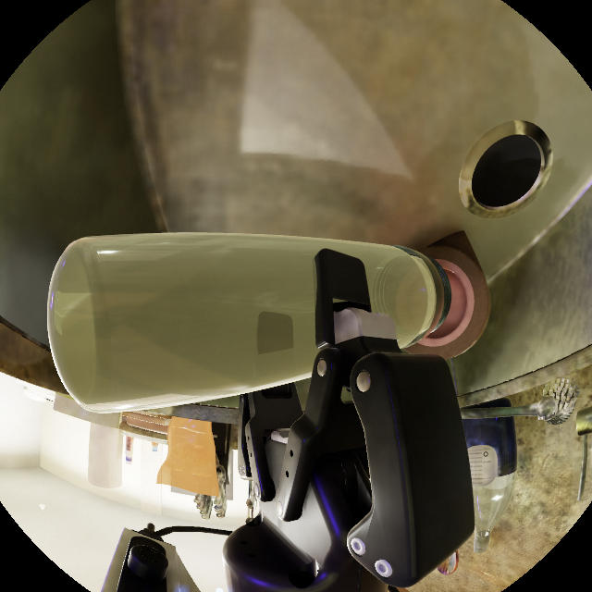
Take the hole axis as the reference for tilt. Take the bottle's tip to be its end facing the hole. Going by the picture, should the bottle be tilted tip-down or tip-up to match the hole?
tip-down
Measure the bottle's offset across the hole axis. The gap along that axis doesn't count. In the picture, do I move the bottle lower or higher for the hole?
Move it lower in the picture.
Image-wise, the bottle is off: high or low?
High
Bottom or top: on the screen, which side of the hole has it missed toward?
top
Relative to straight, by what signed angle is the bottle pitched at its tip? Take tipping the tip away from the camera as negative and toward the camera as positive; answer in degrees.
+5.1°
